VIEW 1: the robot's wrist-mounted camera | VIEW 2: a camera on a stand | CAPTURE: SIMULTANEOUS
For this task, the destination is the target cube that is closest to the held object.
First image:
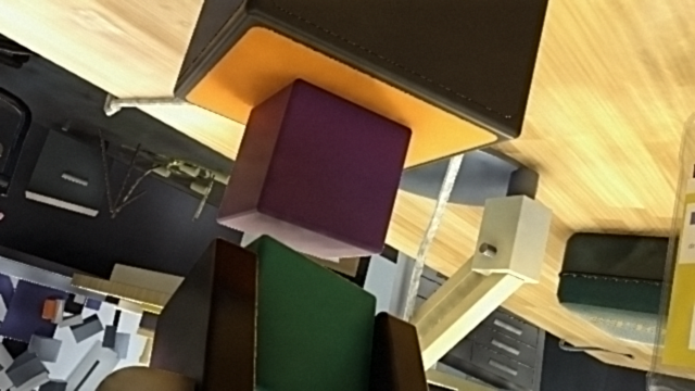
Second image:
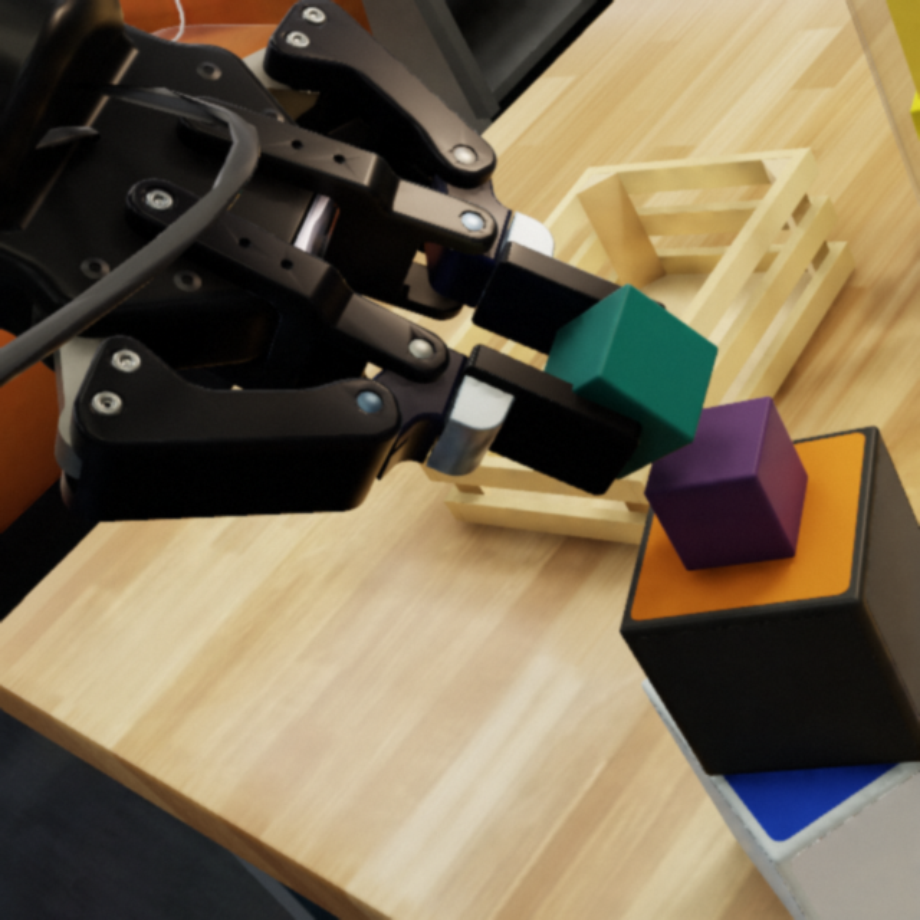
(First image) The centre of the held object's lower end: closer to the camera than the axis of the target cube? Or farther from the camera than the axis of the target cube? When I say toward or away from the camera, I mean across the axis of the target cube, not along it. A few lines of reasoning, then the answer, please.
The first image: leading end at x=280, y=290, target cube at x=294, y=238
The second image: leading end at x=668, y=415, target cube at x=707, y=443
Let g be the gap along the axis, d the offset away from the first image's camera, and s the offset to the right in the first image
s ≈ 0.1 mm
In the first image it looks 9.6 mm out along the axis: 0.99 g + 0.17 d = 9.6
In the second image it looks -4.4 mm across the axis (right is positive): 1.0 d + 0.1 s = -4.4
Solving: g = 10.5 mm, d = -4.4 mm
So: Closer
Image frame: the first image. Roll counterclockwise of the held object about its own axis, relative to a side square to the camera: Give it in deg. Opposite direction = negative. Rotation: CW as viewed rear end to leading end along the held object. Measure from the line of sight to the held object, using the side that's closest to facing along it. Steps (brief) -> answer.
Across its leading end, its midline runs from x=222, y=259 to x=333, y=318
Square to the camera, that would run from x=210, y=277 to x=349, y=302
So it's rolled about 31° clockwise
So: -31
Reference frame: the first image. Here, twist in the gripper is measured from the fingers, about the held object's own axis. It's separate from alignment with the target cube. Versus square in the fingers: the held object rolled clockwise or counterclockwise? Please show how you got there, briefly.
Across its leading end, its midline runs from x=222, y=259 to x=333, y=318
Square in the fingers, that would run from x=218, y=262 to x=338, y=315
So it's rolled about 7° clockwise
So: Clockwise
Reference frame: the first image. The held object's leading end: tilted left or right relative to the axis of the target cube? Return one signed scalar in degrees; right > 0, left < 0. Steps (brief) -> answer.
Leading end at x=280, y=290
10 mm back along its center line: x=270, y=340
If it were straight, that would be at x=264, y=345
The difference has a component of 4.2 px right
At about 5.79 px/mm, that's 4.2 / 5.79 = 0.7 mm
Its rear end leans asin(0.7 / 10) = 4° that way, so its leading end points left
So: -4
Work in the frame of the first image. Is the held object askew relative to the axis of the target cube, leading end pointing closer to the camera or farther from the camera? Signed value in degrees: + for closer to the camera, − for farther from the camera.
-26
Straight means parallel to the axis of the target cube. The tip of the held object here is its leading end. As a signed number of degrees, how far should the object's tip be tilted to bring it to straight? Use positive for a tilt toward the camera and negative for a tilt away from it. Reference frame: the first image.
+26°
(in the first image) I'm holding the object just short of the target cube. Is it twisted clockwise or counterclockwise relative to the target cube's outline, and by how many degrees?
Clockwise, 9 degrees.
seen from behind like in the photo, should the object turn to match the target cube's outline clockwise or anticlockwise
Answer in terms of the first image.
anticlockwise
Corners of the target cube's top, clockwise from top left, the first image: x=213, y=222, x=256, y=210, x=384, y=256, x=324, y=260
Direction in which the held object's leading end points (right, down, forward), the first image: [0.10, -0.76, 0.64]
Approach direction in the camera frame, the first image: [0.25, -0.94, 0.25]
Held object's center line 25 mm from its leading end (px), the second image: x=576, y=352
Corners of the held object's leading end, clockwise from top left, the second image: x=645, y=390, x=721, y=346, x=695, y=443, x=617, y=482
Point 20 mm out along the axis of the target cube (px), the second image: x=671, y=373
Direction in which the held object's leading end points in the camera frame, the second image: [0.80, 0.51, 0.32]
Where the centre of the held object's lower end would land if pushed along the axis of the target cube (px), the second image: x=687, y=451
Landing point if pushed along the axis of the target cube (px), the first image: x=296, y=234
